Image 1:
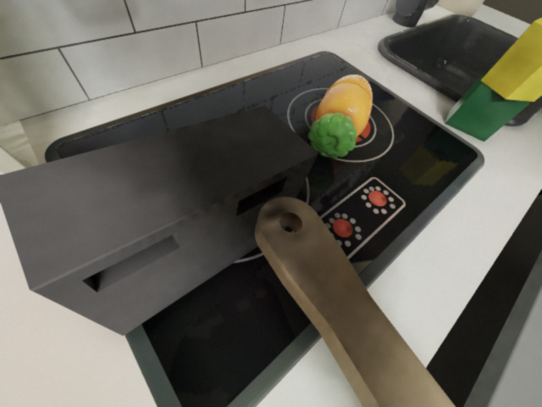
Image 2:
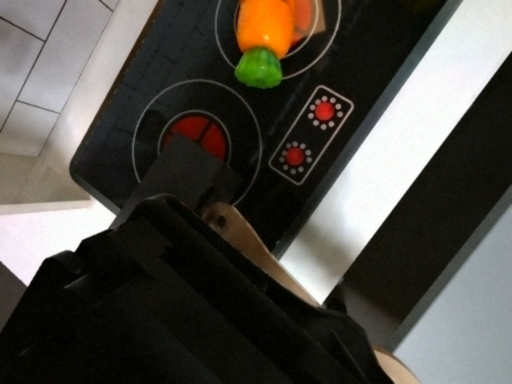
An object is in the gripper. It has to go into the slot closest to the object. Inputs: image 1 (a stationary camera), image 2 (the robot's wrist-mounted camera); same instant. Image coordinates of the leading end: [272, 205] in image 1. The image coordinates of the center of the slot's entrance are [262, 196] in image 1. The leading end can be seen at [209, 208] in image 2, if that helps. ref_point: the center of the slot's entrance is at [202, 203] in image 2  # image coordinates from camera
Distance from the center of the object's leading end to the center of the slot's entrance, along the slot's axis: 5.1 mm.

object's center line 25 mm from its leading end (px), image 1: [314, 268]
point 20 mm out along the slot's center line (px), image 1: [300, 238]
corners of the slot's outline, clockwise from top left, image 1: [238, 201], [287, 176], [281, 192], [235, 216]
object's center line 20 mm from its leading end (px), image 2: [233, 234]
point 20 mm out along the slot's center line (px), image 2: [230, 224]
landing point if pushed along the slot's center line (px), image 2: [202, 203]
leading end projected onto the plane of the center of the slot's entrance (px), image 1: [263, 195]
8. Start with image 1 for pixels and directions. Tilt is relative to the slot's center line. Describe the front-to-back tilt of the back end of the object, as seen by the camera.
Leaning toward the camera
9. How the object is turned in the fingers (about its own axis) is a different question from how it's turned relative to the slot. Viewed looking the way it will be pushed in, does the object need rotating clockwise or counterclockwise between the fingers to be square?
counterclockwise
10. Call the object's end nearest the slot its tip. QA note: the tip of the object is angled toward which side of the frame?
Right
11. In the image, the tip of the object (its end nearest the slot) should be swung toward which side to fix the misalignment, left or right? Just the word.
left
